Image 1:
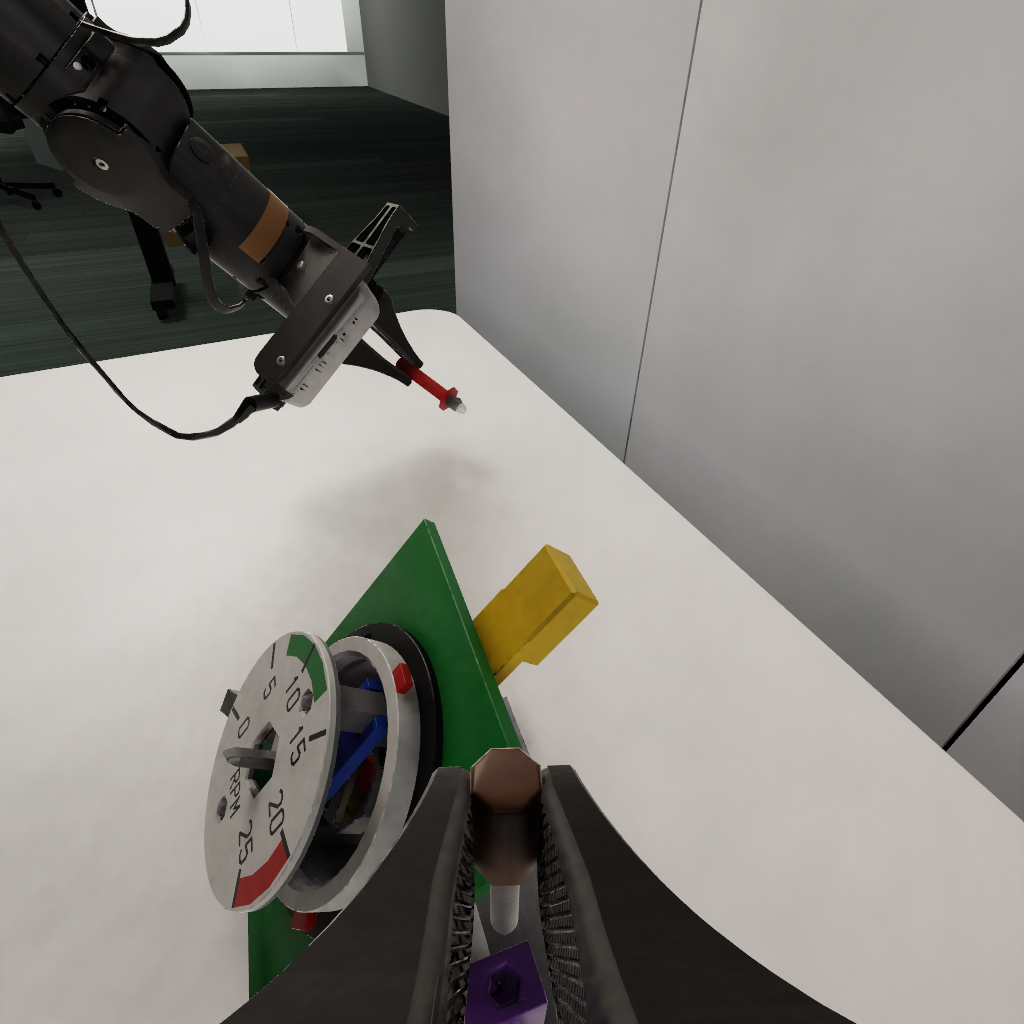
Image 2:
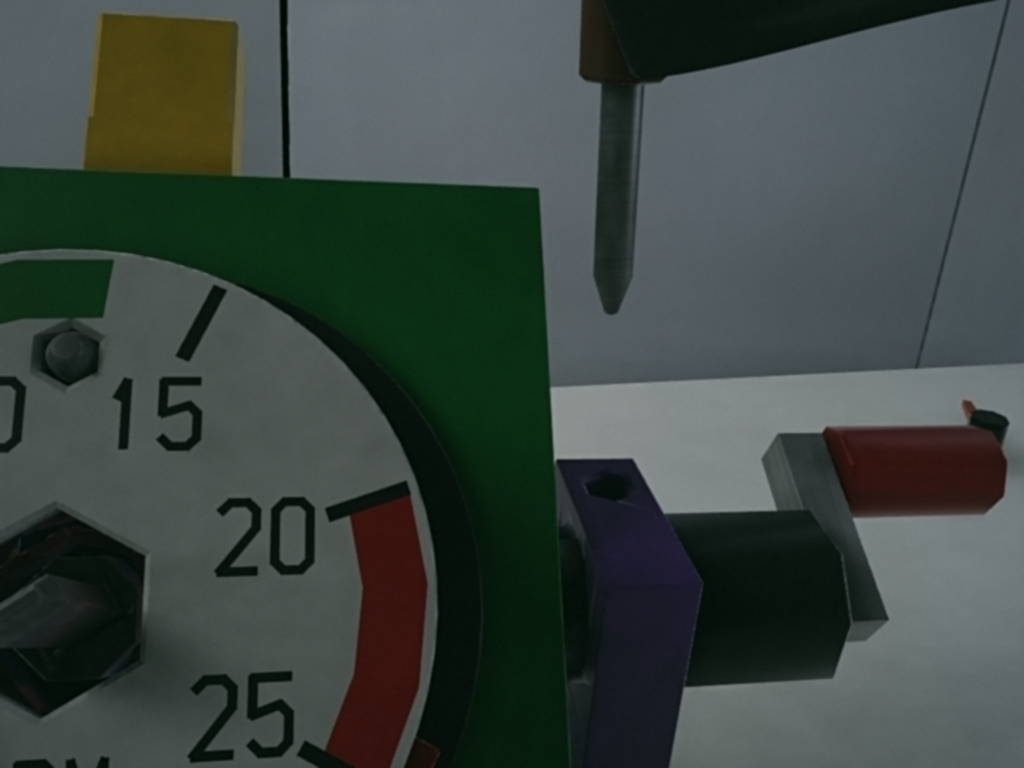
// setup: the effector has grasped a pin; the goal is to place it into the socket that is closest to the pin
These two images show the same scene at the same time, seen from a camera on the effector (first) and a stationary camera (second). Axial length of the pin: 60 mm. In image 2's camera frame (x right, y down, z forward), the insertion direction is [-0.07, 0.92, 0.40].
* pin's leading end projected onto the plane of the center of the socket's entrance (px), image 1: (503, 971)
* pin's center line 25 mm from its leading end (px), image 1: (504, 876)
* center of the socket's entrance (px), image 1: (502, 985)
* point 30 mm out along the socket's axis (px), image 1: (503, 944)
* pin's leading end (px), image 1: (504, 930)
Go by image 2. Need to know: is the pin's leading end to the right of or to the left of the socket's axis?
left
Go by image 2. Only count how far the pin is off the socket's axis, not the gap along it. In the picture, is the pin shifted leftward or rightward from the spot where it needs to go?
It's shifted leftward.
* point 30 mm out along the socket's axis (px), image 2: (629, 313)
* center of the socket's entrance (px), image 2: (608, 485)
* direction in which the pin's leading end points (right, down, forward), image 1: [-0.01, 0.82, 0.58]
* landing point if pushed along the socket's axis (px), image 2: (591, 482)
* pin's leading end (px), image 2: (611, 313)
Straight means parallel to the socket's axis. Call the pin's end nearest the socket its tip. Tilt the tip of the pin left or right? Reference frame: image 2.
Left
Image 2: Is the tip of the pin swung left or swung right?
It's swung right.
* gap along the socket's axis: 29.5 mm
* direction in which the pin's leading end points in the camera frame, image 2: [-0.01, 0.92, 0.39]
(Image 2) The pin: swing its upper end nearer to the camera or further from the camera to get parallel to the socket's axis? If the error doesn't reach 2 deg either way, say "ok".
ok
